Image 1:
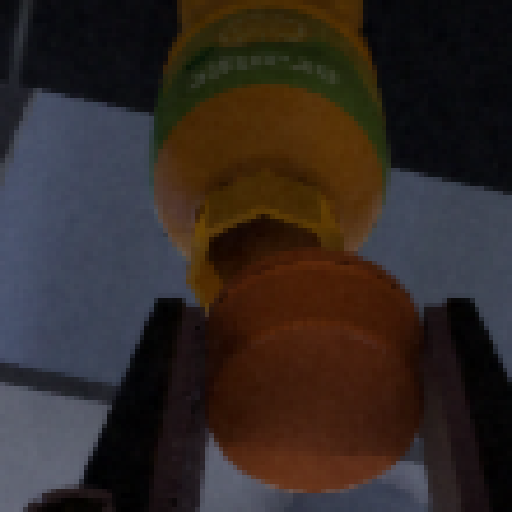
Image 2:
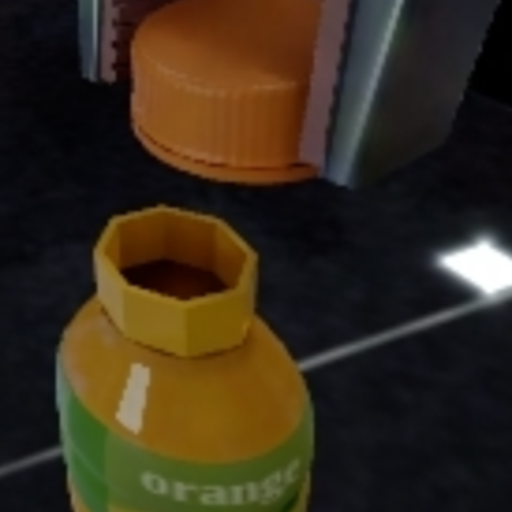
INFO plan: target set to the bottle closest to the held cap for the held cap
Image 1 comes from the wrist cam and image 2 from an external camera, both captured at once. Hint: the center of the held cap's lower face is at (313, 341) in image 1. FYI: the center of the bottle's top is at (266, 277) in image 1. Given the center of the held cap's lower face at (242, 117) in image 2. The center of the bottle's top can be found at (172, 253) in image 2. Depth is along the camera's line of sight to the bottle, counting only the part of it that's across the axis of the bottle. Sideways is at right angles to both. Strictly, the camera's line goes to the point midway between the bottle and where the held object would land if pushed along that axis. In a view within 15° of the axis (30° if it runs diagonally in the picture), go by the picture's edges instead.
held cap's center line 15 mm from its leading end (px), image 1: (314, 405)
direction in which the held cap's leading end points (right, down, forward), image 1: [0.00, -0.57, 0.82]
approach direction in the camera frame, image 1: [0.00, -0.52, 0.85]
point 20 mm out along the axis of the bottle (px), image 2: (171, 173)
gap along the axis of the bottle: 0.0321 m
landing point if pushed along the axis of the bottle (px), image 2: (237, 255)
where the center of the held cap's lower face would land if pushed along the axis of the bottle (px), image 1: (309, 238)
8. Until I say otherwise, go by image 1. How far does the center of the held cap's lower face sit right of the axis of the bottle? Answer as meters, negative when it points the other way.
+0.0072
